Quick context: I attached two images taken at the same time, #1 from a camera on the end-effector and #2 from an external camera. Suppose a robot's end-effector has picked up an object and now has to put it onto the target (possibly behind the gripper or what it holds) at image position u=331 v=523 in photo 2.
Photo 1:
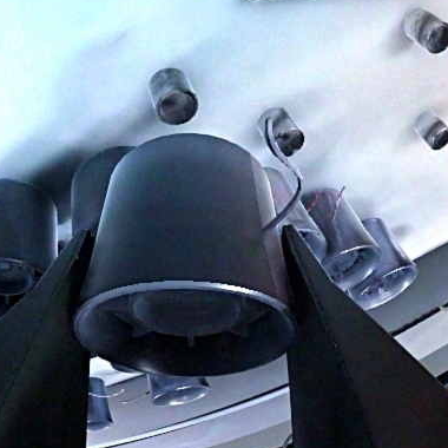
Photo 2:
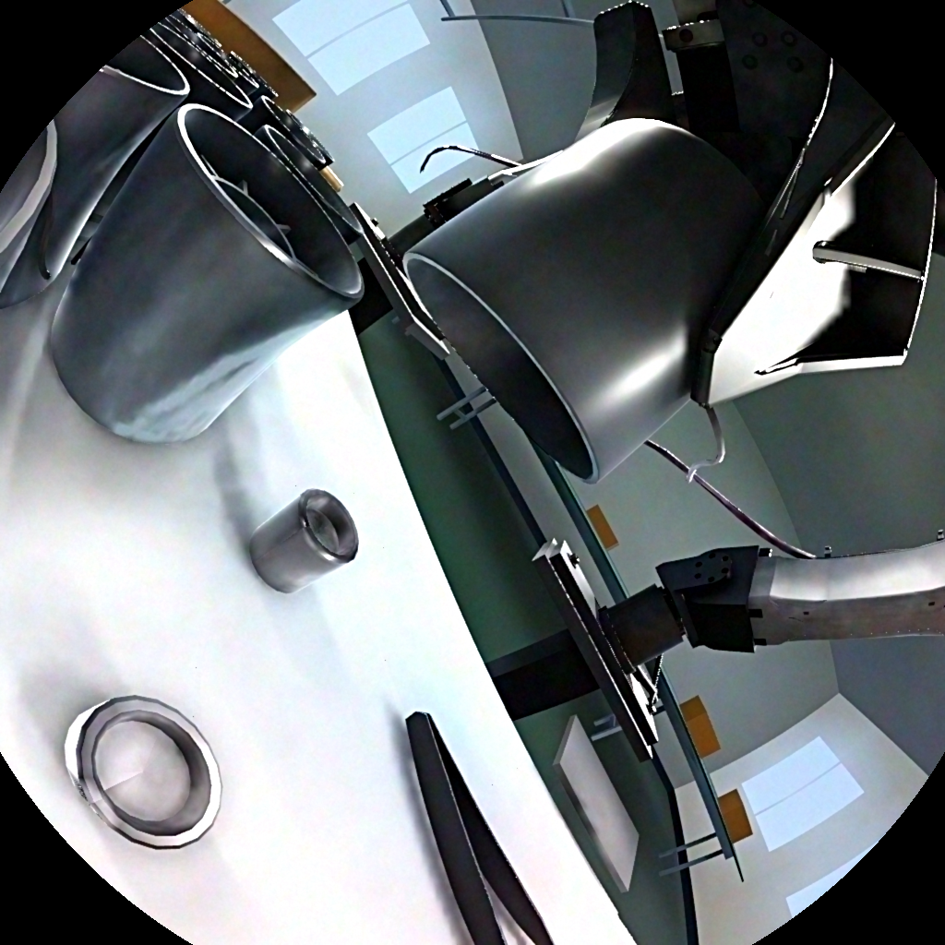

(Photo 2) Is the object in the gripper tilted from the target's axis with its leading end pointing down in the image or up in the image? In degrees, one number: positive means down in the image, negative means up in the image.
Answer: +8
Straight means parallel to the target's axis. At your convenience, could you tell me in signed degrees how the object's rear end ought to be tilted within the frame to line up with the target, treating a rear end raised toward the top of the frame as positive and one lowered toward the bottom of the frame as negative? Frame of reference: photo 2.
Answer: -8°
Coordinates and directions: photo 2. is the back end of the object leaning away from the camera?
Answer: yes
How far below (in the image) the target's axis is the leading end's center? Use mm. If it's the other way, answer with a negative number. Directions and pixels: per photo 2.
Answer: -7.1
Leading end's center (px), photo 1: (189, 197)
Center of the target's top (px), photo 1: (177, 108)
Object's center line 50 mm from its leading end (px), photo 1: (186, 342)
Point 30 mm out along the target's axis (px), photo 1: (194, 155)
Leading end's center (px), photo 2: (495, 372)
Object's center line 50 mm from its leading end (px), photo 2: (669, 241)
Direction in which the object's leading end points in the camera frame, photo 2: [-0.76, 0.64, 0.05]
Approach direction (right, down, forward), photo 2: [-0.84, 0.50, 0.23]
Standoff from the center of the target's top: 44.6 mm
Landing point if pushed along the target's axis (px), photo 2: (316, 493)
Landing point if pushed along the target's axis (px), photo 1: (165, 120)
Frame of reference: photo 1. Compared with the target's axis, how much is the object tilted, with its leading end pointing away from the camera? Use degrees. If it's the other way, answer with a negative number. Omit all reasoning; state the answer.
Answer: +4
